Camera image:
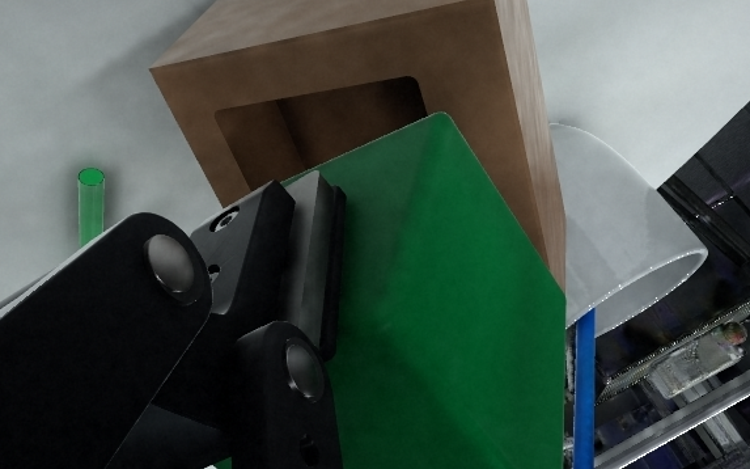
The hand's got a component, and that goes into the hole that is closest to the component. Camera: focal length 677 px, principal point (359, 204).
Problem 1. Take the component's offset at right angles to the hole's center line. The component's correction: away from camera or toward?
Away from the camera.
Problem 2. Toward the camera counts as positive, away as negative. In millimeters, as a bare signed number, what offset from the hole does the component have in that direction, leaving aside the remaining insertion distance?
10.3
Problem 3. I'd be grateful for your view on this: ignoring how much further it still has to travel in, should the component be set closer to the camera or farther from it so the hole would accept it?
farther
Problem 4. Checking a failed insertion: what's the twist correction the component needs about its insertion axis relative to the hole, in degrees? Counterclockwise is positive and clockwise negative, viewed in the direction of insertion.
-17°
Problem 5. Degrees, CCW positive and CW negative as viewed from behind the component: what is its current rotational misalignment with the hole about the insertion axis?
17°
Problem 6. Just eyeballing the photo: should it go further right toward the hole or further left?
It should go further left.
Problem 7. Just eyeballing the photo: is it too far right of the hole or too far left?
It's too far right.
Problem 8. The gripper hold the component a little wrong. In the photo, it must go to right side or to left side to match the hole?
Left side
